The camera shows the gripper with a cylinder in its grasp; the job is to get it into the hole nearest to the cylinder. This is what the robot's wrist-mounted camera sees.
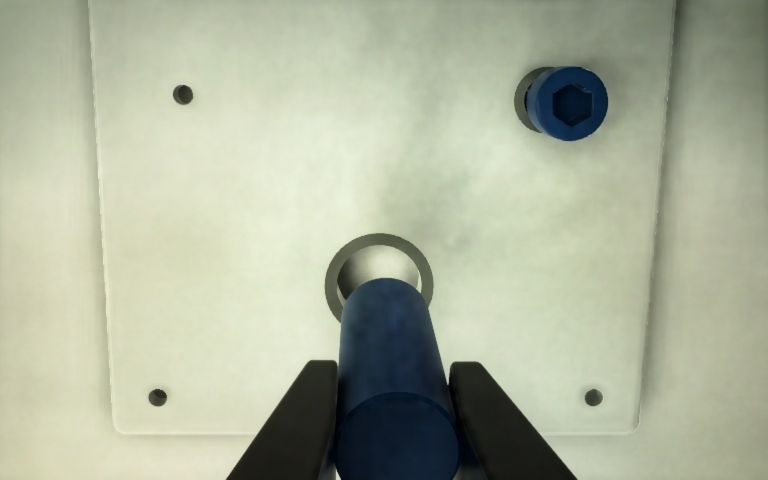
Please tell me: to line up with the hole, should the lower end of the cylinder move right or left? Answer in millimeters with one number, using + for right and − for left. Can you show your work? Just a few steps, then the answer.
Leading end at [385, 319], hole at [379, 286]
Gap along the axis ≈ 16.2 mm
Pushed straight in, it lands at [382, 294]
Its miss has a component of 2.3 px right
Scale that way ≈ 4.96 px/mm
Offset = 2.3 / 4.96 = 0.5 mm
Final answer: -0.5
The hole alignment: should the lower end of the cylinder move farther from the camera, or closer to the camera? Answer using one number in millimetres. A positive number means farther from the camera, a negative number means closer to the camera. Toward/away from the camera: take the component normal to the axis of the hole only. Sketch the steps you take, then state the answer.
Leading end at [385, 319], hole at [379, 286]
Gap along the axis ≈ 16.2 mm
Pushed straight in, it lands at [382, 294]
Its miss has a component of 8.2 px farther from the camera
Scale that way ≈ 4.78 px/mm
Offset = 8.2 / 4.78 = 1.7 mm
Final answer: -1.7
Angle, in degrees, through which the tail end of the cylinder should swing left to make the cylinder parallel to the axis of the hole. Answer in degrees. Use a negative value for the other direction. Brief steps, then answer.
Leading end at [385, 319]
30 mm back along its center line: [391, 388]
If it were straight, that would be at [393, 382]
The difference has a component of 2.1 px left
At about 6.83 px/mm, that's 2.1 / 6.83 = 0.3 mm
Its tail end leans asin(0.3 / 30) = 1° that way, so its leading end points right
Final answer: -1
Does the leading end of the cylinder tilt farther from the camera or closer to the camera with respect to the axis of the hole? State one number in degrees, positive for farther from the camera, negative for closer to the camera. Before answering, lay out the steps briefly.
If it were straight, the cylinder would be seen about 18° from end-on
It's seen about 20° from end-on
Its tail end leans 20 - 18 = 2° farther from the camera, so its leading end points closer to the camera
Final answer: -2
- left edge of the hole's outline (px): [336, 291]
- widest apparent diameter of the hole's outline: 85 px
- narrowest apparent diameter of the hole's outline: 81 px
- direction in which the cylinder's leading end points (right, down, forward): [-0.03, -0.25, 0.97]
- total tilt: 2°
